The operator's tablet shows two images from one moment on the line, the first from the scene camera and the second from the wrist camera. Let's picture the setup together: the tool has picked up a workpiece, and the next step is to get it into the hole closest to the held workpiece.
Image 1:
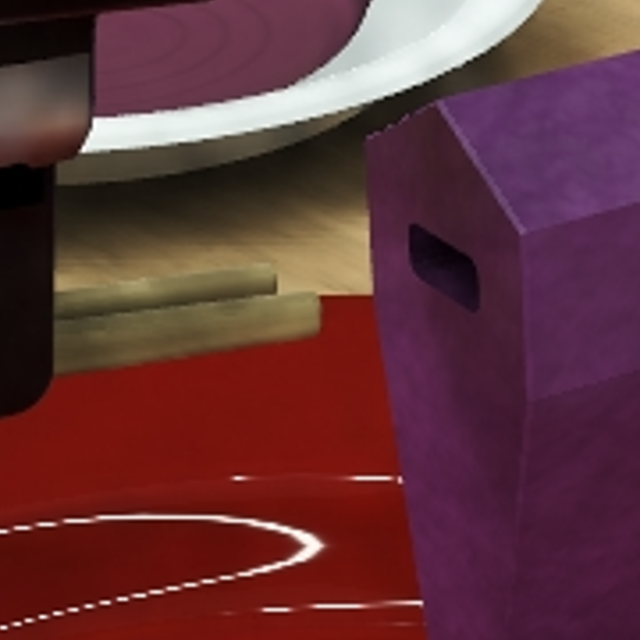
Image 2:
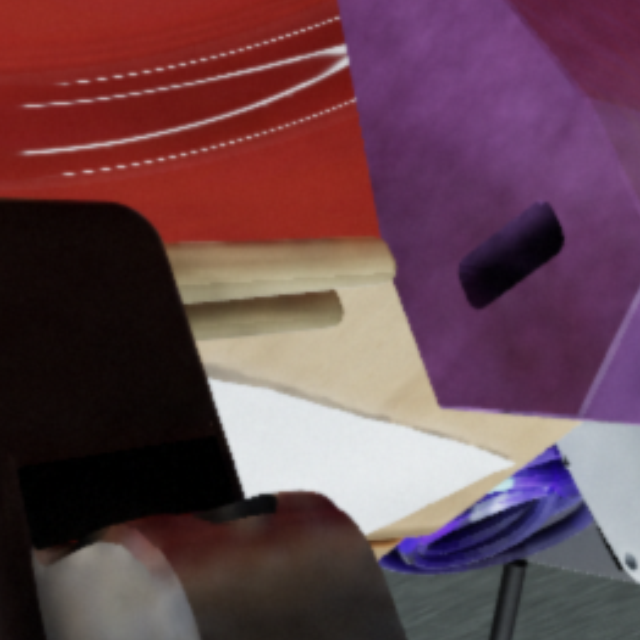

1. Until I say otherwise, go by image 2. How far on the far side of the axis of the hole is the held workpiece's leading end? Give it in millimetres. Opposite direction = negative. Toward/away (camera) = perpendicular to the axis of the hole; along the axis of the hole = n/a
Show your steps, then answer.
Image 2: leading end at x=354, y=282, hole at x=509, y=255
Image 1: leading end at x=290, y=299, hole at x=443, y=267
Let g be the gap along the axis, d the offset away from image 2's camera, and s the offset downward in image 2
s ≈ 4.8 mm
In image 2 it looks 13.2 mm out along the axis: 0.65 g + 0.76 d - 0.02 s = 13.2
In image 1 it looks 14.4 mm out along the axis: 0.89 g - 0.2 d - 0.41 s = 14.4
Solving: g = 18.7 mm, d = 1.5 mm
So: +1.5
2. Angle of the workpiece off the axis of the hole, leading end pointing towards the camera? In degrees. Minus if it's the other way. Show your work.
Leading end at x=354, y=282
10 mm back along its center line: x=274, y=288
If it were straight, that would be at x=272, y=270
The difference has a component of 3.7 px closer to the camera
At about 7.65 px/mm, that's 3.7 / 7.65 = 0.5 mm
Its back end leans asin(0.5 / 10) = 3° that way, so its leading end points farther from the camera
So: -3
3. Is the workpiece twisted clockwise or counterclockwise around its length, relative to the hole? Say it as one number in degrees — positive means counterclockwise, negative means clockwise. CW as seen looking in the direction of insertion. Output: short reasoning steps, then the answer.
Across its leading end, its midline runs from x=345, y=262 to x=364, y=303
Matched to the hole, that would run from x=345, y=262 to x=364, y=303
So it's rolled about 0°
So: 0
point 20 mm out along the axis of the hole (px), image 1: x=260, y=317
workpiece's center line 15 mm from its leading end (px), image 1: x=149, y=320
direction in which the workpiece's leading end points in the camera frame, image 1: [0.81, -0.12, 0.57]
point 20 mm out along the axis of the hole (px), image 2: x=362, y=229
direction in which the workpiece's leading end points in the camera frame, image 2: [0.75, 0.06, 0.65]
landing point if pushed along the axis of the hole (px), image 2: x=492, y=302
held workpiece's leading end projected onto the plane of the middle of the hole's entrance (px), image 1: x=463, y=252
